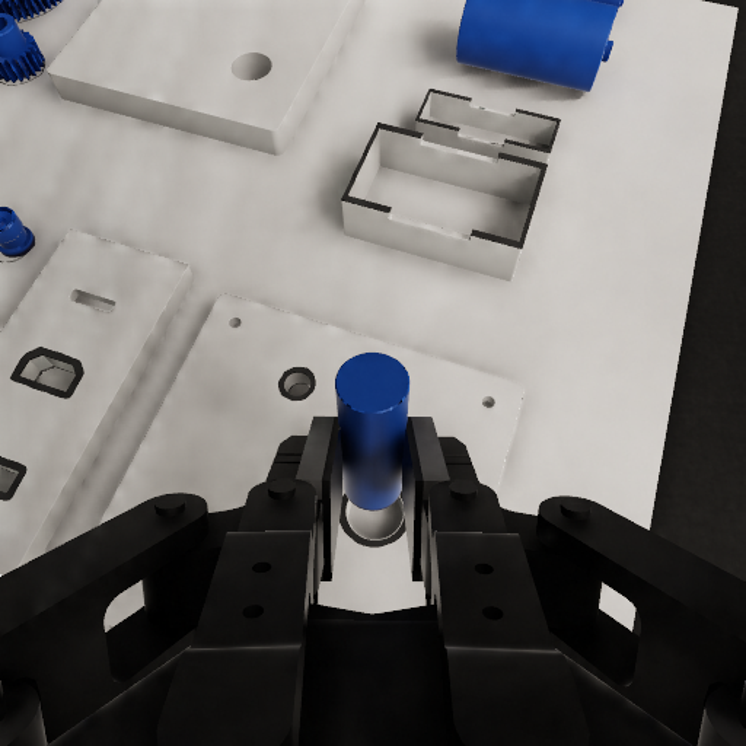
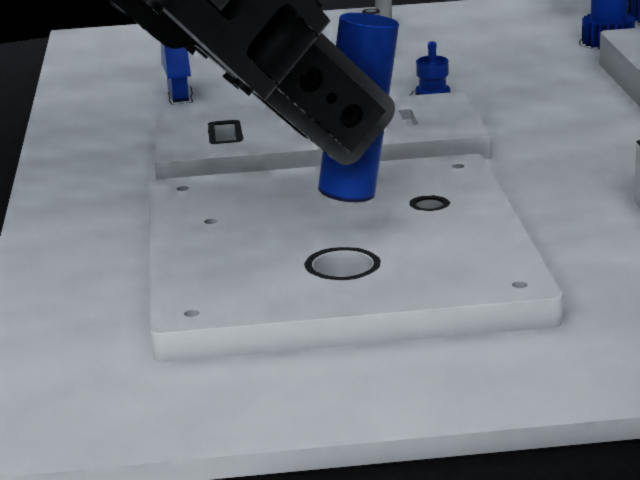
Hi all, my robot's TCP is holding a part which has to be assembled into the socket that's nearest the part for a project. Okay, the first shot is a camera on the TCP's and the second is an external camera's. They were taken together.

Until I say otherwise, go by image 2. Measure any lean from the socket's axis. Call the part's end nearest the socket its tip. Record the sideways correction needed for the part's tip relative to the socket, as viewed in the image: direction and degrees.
Right, 9°

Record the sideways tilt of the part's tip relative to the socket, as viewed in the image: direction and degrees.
Left, 9°

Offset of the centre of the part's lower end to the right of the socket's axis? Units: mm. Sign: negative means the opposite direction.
1.9

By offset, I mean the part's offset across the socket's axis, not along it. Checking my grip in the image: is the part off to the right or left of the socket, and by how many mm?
Right, 1.9 mm

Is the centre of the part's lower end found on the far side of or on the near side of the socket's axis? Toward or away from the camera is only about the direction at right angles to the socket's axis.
Far side

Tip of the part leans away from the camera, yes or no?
No

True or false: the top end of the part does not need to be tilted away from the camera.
True
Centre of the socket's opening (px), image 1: (375, 511)
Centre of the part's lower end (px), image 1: (372, 484)
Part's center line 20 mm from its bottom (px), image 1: (372, 448)
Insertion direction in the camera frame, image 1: [0.01, 0.43, 0.90]
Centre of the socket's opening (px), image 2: (342, 263)
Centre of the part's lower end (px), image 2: (346, 193)
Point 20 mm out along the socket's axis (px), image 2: (339, 197)
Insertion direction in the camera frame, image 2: [0.05, 0.91, 0.41]
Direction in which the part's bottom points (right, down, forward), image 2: [-0.12, 0.93, 0.35]
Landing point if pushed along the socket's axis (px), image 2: (349, 261)
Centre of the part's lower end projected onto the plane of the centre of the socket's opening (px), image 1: (373, 503)
